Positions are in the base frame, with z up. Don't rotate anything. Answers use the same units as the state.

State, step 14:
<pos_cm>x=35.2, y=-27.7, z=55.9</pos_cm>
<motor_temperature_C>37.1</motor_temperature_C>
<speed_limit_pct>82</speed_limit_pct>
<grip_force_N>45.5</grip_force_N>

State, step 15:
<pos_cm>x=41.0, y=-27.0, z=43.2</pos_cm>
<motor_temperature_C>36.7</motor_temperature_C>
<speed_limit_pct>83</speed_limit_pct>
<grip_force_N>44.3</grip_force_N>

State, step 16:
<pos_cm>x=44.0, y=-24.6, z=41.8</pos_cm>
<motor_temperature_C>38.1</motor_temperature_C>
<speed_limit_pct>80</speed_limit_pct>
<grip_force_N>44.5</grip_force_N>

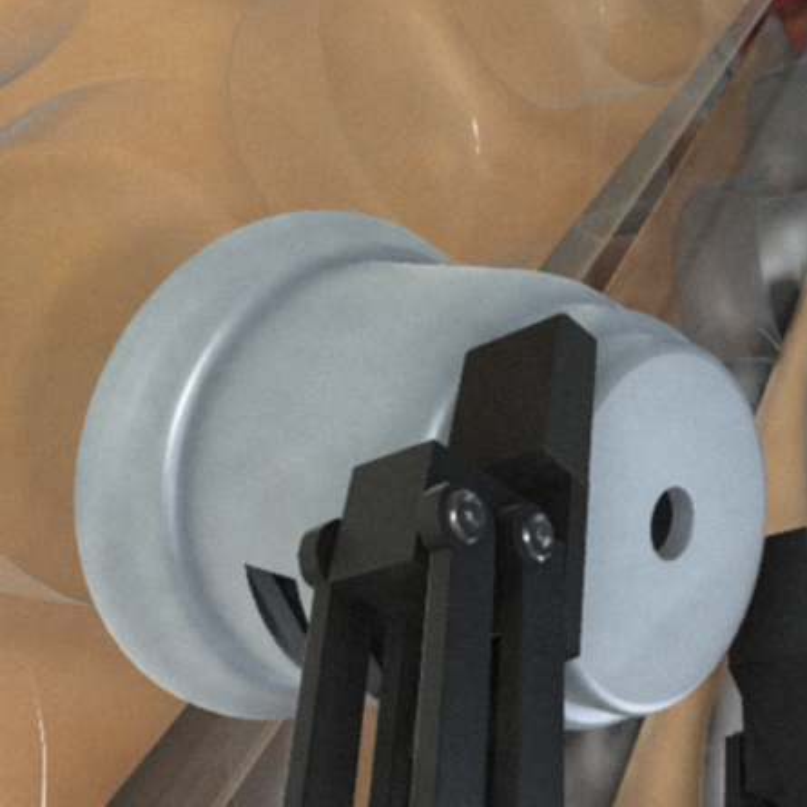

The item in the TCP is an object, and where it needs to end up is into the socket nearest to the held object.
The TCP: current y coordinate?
-24.6 cm
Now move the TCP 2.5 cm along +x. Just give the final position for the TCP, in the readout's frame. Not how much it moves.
x=46.5, y=-24.6, z=41.8
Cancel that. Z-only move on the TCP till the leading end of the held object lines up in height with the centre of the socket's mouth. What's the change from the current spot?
x=0.0, y=0.0, z=-1.2
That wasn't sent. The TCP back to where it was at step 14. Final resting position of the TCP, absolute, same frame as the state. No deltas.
x=35.2, y=-27.7, z=55.9
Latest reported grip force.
44.5 N
